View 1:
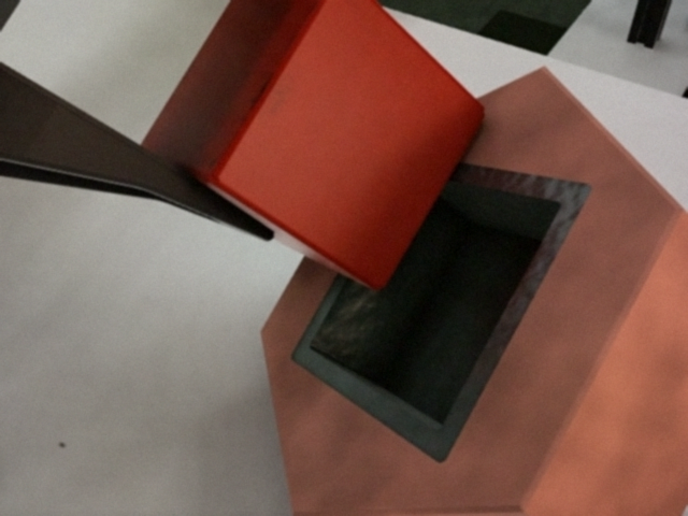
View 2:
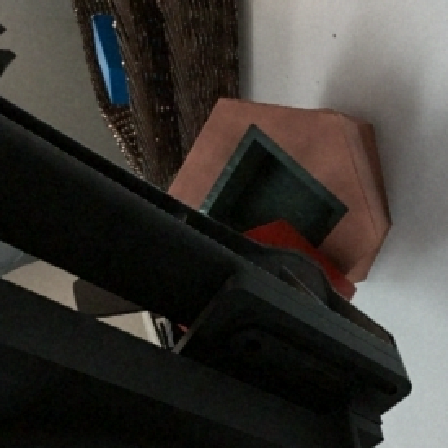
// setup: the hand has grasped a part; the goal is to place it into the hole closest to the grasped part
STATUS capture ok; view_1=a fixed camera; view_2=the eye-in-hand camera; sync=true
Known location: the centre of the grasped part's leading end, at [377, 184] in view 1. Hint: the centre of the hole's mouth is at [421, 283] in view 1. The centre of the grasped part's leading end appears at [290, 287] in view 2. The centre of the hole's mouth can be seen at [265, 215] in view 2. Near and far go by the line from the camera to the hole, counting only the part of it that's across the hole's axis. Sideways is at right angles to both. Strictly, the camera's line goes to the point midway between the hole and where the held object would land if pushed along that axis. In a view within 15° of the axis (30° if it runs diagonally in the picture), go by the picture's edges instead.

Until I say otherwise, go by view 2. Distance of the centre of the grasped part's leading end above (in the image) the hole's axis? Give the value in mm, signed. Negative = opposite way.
-38
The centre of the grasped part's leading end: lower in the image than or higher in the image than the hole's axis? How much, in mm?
38 mm lower
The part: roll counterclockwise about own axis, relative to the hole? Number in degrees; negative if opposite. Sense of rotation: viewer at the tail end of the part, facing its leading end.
-1
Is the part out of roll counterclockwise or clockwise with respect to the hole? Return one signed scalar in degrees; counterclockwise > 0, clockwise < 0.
-1
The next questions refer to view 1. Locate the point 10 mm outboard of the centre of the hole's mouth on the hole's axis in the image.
[391, 263]
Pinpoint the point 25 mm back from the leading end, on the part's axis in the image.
[307, 131]
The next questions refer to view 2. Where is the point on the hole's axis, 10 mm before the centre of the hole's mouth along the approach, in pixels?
[256, 217]
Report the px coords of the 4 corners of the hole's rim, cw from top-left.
[254, 137], [335, 210], [274, 284], [202, 220]
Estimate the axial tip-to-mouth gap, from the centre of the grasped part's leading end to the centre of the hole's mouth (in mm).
1
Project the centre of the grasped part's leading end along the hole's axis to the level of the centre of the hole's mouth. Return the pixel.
[291, 286]
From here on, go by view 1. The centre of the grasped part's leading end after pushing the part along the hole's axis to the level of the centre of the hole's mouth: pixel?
[380, 187]
